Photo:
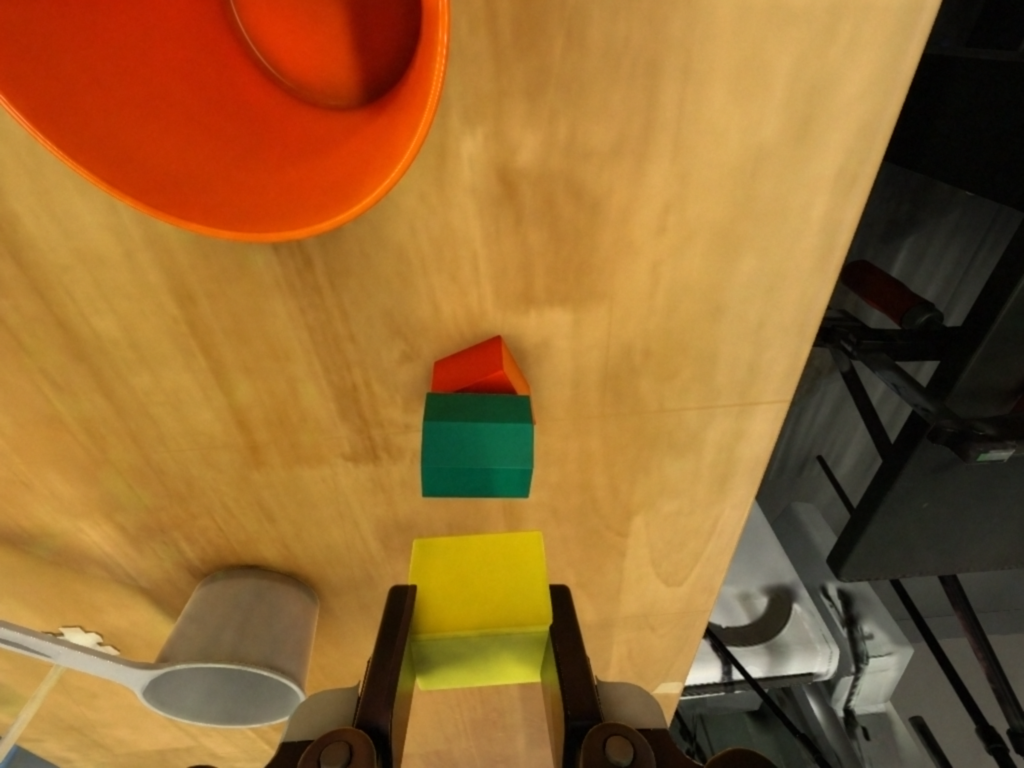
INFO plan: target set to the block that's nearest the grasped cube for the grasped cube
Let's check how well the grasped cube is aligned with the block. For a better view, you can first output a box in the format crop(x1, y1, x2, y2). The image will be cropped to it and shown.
crop(270, 340, 620, 690)
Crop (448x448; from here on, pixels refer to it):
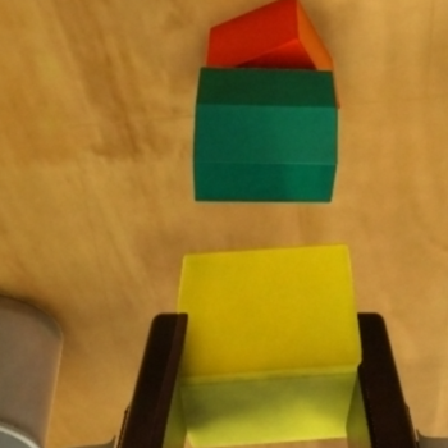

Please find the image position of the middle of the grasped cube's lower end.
[271, 282]

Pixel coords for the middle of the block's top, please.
[264, 183]

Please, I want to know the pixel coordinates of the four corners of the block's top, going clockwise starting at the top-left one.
[191, 160], [338, 162], [331, 204], [193, 203]

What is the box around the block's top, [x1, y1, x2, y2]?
[191, 160, 338, 204]

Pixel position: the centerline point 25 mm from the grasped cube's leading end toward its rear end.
[272, 399]

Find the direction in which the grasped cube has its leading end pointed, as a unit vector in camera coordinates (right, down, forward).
[-0.05, -0.61, 0.79]

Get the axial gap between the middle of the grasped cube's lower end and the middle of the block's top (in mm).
32.8 mm

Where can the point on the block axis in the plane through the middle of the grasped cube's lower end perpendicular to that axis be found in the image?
[264, 294]

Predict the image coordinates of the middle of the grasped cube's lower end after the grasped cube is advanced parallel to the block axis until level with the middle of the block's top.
[270, 172]

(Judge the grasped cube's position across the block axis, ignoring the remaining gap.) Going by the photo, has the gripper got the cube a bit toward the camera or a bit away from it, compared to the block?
A bit toward the camera, 4.3 mm.

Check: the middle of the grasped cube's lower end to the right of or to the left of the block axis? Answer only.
right

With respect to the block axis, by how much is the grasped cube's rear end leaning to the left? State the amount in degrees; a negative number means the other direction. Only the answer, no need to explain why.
0

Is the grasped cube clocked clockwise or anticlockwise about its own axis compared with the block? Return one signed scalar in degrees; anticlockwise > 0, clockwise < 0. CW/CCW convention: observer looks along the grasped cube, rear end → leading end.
8

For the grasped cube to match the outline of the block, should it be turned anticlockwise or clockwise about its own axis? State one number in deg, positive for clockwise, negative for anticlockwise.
8

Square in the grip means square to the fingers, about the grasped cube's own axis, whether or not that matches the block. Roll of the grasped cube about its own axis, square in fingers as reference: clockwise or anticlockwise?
anticlockwise

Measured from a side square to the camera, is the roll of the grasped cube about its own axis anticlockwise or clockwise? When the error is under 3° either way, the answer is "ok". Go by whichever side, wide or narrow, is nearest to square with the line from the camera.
anticlockwise
